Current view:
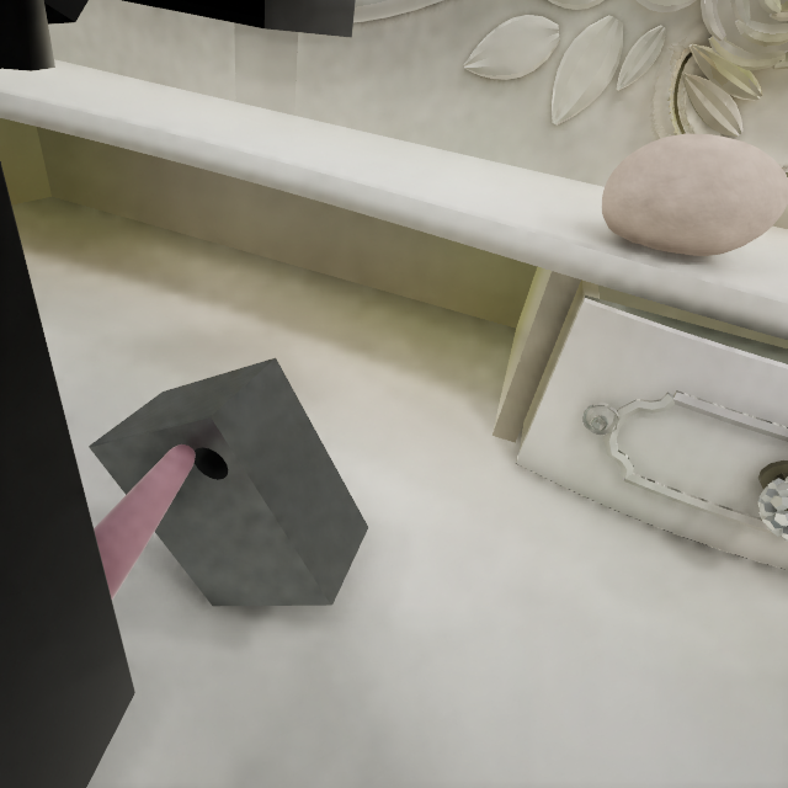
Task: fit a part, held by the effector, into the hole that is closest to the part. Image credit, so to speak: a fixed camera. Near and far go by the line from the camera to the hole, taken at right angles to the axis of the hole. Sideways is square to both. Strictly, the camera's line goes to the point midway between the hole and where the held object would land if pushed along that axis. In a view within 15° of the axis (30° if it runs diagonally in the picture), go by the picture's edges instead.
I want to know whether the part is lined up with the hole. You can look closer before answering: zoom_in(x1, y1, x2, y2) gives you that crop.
zoom_in(40, 340, 310, 610)
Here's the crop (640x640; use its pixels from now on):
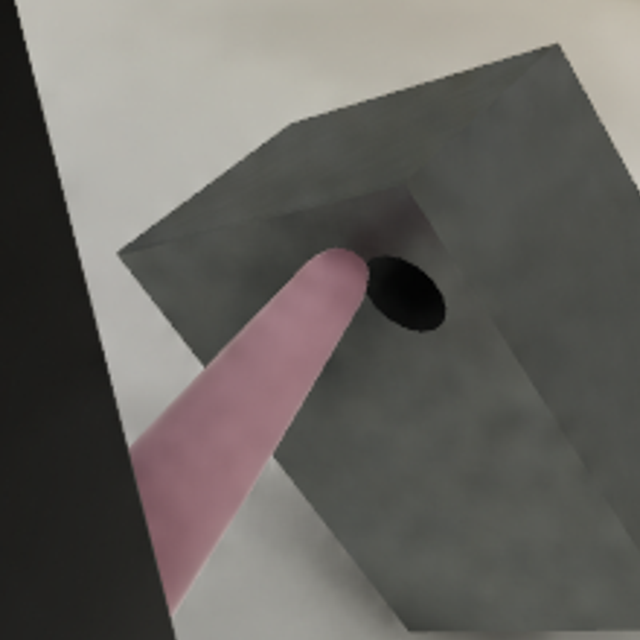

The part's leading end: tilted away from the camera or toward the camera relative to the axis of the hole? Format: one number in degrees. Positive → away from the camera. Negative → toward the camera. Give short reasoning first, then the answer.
If it were straight, the part would be seen about 55° from end-on
It's seen about 47° from end-on
Its back end leans 55 - 47 = 8° toward the camera, so its leading end points away from the camera
Answer: 8

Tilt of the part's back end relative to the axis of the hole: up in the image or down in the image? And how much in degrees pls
Down, 7°

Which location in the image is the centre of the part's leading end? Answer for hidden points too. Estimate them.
(349, 261)

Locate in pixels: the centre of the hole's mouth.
(403, 294)

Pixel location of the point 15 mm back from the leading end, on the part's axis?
(261, 377)

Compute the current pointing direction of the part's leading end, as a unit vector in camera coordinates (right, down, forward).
[0.11, -0.51, 0.85]

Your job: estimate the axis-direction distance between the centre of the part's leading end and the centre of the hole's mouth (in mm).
1.2 mm

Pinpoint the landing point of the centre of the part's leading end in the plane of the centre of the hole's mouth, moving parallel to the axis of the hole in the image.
(357, 253)

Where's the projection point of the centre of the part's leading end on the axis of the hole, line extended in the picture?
(396, 302)
